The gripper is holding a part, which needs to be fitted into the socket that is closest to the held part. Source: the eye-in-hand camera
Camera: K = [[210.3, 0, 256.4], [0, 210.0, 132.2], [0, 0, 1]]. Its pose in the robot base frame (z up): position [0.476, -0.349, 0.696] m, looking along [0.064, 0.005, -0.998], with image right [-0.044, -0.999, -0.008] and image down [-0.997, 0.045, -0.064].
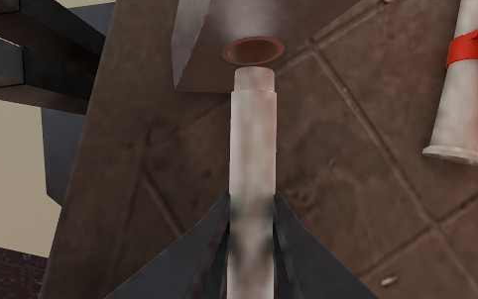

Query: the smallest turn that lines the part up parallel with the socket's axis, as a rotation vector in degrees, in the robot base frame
[0, 7, 7]
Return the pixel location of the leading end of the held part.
(254, 71)
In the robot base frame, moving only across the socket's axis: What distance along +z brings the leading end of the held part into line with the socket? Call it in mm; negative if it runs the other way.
2.9
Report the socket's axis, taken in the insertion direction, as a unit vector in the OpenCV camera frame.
[-0.10, -0.99, 0.06]
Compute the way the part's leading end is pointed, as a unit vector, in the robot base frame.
[0.99, -0.07, 0.11]
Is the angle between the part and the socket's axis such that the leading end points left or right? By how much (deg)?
Right, 7 deg
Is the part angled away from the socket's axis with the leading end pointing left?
No
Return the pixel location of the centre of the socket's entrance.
(253, 52)
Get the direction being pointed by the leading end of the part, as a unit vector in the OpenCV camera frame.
[0.02, -1.00, -0.05]
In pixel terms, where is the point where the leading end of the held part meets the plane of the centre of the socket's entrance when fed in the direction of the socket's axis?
(252, 55)
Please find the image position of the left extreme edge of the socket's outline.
(228, 55)
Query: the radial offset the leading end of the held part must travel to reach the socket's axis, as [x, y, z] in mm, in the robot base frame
[0.0, -0.2, 2.9]
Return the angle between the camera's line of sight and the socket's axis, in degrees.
66 deg
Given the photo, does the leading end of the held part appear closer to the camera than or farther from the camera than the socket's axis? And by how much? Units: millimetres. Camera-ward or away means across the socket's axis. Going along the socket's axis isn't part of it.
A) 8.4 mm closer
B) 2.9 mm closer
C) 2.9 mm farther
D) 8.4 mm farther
C
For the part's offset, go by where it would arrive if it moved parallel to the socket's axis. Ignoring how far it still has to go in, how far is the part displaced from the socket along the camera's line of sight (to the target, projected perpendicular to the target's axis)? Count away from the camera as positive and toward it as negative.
+2.9 mm
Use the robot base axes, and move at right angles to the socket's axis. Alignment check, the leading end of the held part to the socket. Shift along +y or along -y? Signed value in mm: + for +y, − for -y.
-0.2
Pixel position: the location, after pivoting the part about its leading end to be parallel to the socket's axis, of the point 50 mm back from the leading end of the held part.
(265, 174)
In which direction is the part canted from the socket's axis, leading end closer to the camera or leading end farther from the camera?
Closer
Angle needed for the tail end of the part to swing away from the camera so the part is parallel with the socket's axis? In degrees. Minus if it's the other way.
-6
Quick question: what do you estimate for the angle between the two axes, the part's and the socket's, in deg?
10 deg
